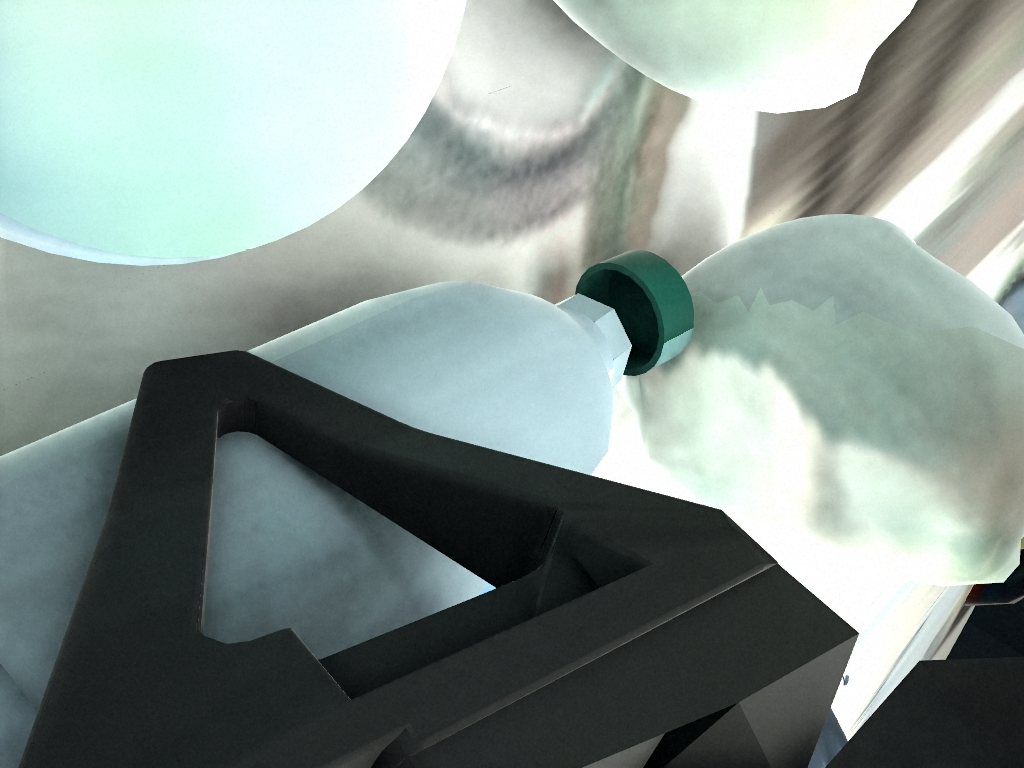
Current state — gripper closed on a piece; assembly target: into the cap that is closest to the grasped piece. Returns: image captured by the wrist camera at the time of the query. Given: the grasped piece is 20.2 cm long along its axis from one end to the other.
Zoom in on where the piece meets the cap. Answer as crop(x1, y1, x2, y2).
crop(280, 160, 680, 560)
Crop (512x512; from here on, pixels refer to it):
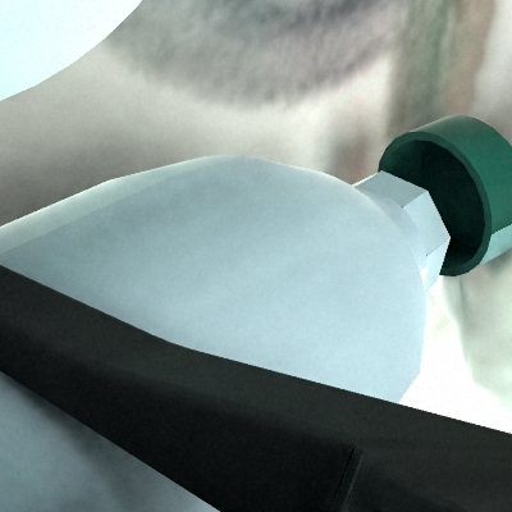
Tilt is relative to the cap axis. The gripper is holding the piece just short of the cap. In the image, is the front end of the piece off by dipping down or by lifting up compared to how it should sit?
up
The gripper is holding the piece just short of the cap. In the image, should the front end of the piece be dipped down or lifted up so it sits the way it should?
down
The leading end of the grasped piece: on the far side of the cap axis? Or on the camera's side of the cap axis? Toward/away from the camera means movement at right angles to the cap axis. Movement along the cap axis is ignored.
far side
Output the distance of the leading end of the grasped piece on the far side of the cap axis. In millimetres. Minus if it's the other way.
2.9
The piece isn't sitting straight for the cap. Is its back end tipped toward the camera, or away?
Toward
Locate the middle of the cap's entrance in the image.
(431, 205)
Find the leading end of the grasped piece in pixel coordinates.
(390, 234)
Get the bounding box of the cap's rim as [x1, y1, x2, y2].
[381, 139, 484, 268]
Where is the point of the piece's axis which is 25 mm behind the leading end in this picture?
(332, 275)
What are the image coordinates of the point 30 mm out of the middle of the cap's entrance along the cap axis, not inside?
(333, 252)
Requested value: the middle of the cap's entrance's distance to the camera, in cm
22.5 cm
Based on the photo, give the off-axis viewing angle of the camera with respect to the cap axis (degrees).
47.1
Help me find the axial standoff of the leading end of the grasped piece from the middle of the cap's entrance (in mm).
11.9
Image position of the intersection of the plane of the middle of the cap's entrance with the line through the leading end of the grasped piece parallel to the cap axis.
(426, 216)
